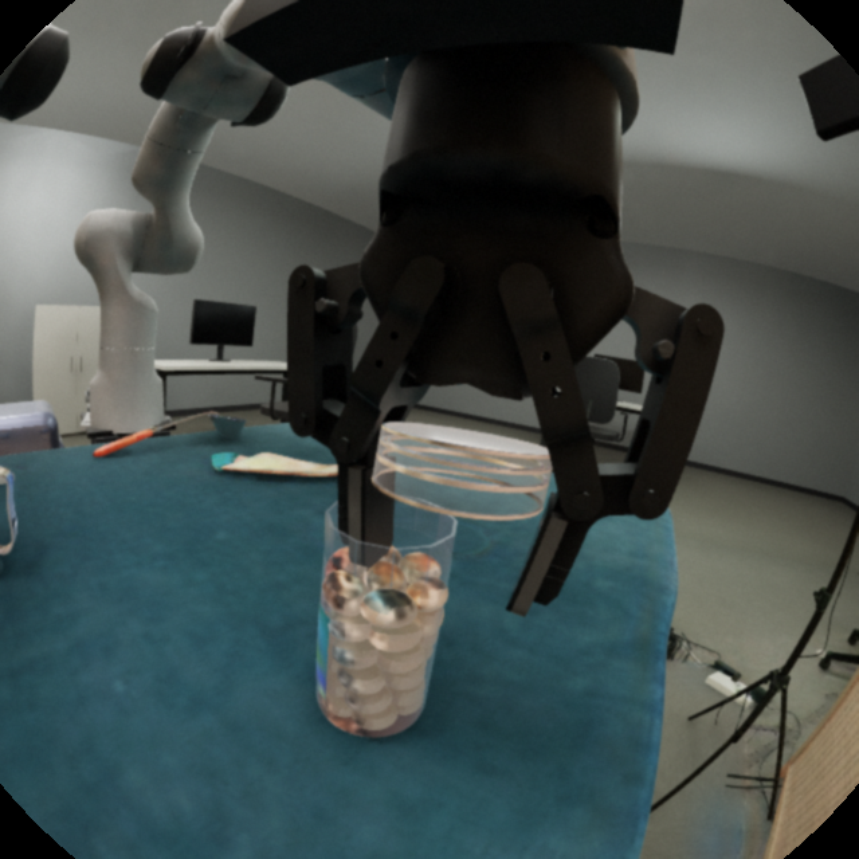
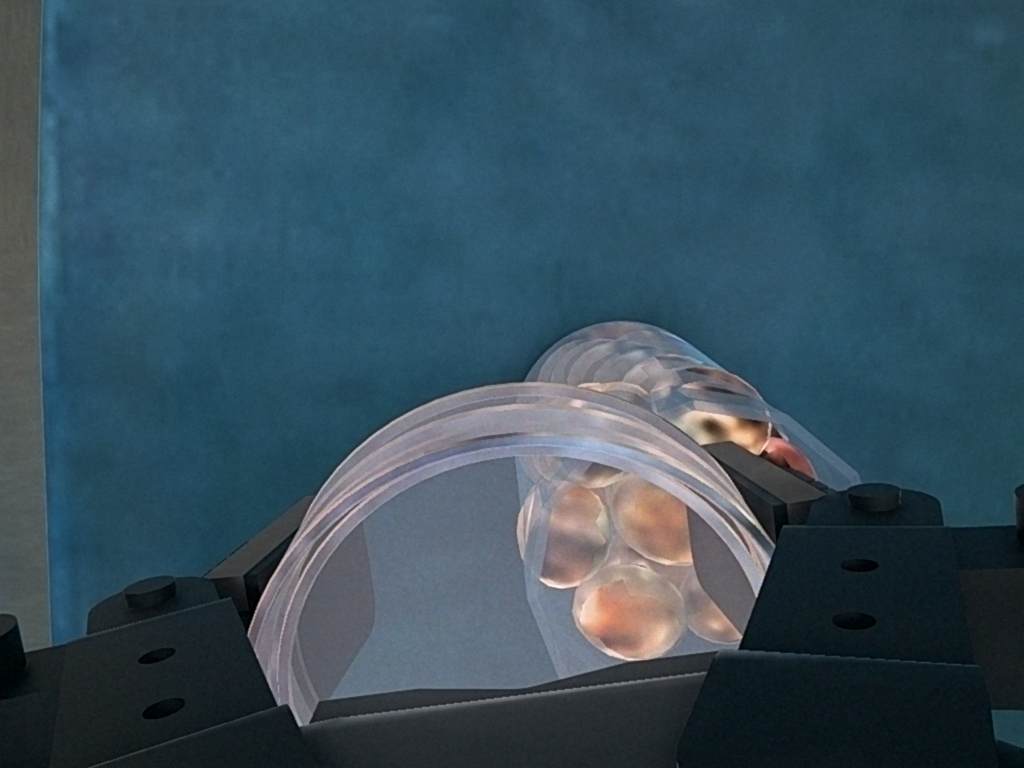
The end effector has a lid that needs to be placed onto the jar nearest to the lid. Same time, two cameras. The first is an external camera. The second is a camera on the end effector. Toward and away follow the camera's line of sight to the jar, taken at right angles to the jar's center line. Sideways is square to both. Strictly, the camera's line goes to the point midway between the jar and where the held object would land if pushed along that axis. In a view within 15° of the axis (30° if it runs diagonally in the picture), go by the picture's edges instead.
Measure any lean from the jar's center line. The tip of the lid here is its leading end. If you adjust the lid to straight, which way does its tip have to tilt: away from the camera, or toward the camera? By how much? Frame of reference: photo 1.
Away from the camera, 5.6 degrees

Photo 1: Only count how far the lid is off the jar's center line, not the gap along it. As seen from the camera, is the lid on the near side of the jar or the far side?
near

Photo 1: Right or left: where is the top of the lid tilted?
right

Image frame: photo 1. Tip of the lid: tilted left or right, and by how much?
Left by 2.1°

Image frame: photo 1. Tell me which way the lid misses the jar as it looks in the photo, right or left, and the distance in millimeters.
Right, 21 millimeters
